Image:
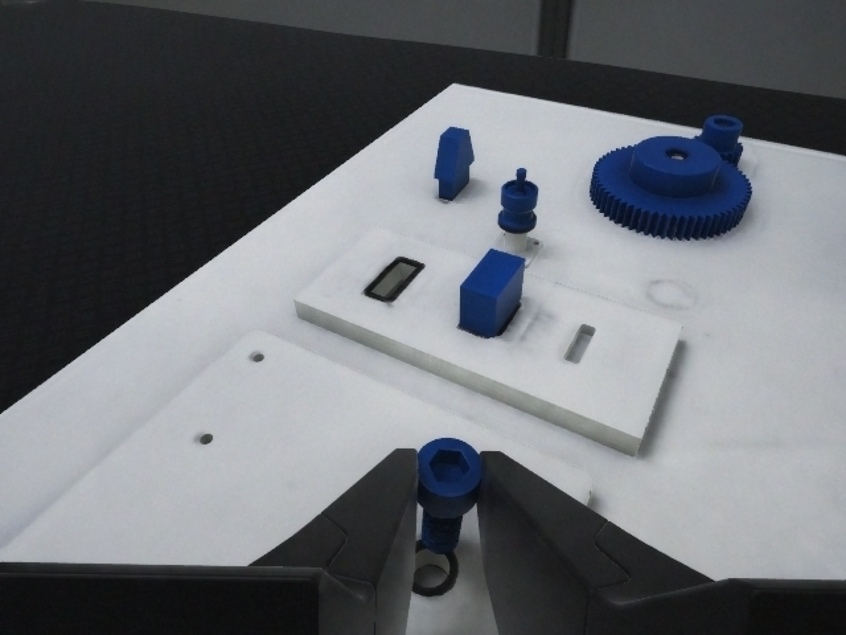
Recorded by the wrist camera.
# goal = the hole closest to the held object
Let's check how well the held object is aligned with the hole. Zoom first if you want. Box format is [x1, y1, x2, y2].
[340, 435, 540, 635]
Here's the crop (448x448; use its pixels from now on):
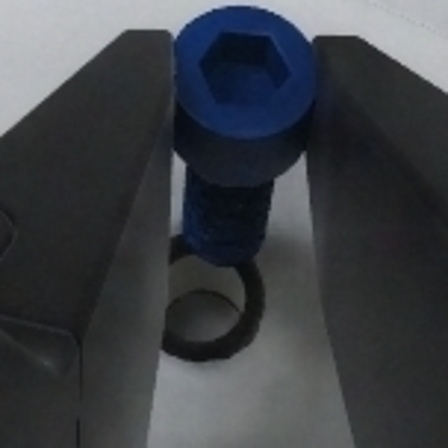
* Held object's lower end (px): (223, 228)
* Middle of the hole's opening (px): (200, 295)
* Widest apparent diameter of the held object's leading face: 85 px
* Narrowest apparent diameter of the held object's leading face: 80 px
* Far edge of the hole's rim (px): (198, 250)
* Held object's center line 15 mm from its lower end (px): (233, 148)
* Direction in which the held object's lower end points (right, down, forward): [-0.04, 0.73, 0.68]
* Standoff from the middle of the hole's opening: 5 mm
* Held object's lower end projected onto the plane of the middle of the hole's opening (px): (224, 254)
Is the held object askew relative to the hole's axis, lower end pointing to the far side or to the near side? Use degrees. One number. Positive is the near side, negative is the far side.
-1
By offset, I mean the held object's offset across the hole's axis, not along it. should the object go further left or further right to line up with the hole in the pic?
further left
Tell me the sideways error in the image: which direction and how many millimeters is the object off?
Right, 3 mm
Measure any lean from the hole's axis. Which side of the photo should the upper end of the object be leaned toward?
The left.
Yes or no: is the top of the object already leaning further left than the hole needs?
no
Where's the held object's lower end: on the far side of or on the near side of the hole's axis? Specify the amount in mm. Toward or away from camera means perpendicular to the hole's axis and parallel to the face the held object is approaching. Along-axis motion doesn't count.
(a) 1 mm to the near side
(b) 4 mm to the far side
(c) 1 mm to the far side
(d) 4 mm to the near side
b
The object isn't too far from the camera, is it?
Yes, it is.
